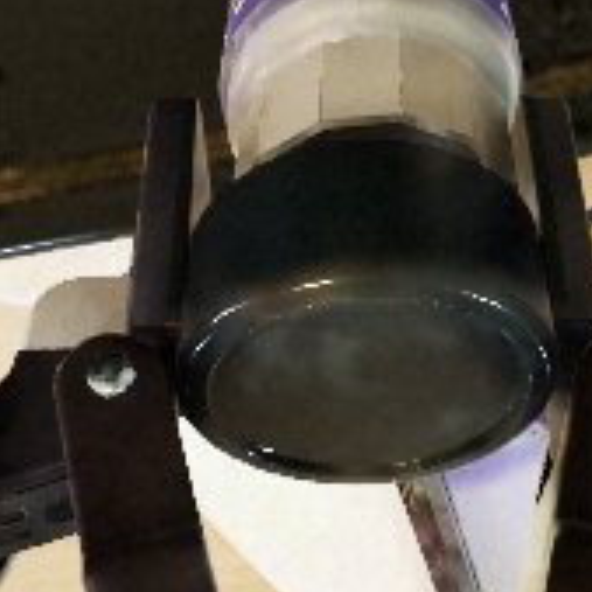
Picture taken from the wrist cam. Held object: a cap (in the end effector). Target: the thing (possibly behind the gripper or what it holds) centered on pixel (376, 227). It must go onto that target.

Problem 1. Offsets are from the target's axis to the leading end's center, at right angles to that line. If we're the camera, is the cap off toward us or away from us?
toward us

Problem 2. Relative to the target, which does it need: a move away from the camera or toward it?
away

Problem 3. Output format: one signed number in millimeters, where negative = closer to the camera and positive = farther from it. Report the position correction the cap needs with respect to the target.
2.3

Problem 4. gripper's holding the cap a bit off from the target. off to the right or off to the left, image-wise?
to the left

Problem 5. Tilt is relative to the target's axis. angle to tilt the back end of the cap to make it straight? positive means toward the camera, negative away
+5°

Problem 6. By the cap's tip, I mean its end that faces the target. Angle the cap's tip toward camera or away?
away
